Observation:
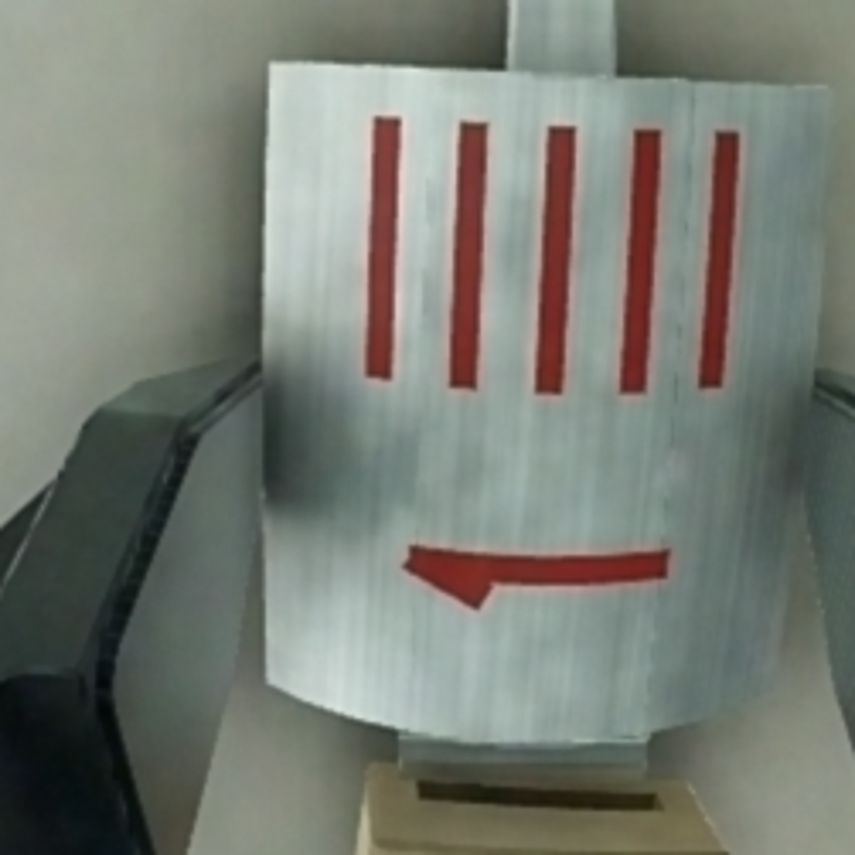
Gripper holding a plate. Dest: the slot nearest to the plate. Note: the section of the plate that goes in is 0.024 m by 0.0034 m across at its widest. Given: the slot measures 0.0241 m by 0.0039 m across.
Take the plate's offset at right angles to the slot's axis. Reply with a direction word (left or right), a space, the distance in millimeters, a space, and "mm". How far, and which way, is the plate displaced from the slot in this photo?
left 2.4 mm
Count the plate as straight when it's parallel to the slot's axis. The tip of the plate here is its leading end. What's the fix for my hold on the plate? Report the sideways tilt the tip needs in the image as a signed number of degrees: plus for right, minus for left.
-5.0°
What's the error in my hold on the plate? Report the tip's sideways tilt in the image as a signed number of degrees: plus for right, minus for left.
5.0°
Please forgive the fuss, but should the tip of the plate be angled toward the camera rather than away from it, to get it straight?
Yes
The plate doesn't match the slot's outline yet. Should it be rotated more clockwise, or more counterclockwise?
It should be rotated more counterclockwise.
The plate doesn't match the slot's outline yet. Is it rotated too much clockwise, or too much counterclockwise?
It's rotated too much clockwise.
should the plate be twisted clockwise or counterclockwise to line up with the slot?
counterclockwise
